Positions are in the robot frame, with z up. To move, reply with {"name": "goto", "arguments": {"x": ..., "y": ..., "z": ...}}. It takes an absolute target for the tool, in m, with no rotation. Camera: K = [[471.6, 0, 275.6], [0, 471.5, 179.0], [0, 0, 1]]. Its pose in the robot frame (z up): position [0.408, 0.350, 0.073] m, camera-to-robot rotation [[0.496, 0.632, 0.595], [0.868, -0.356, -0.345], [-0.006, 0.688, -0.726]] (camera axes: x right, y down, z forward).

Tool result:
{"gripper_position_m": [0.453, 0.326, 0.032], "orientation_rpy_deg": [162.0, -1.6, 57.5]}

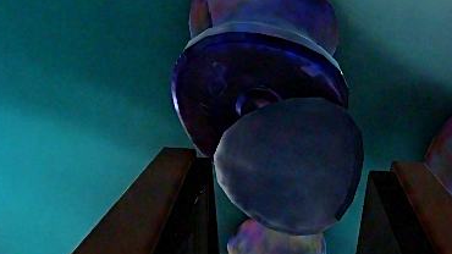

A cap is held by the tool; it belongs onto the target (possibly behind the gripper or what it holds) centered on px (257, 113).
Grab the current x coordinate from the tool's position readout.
0.453

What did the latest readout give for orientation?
[162.0, -1.6, 57.5]
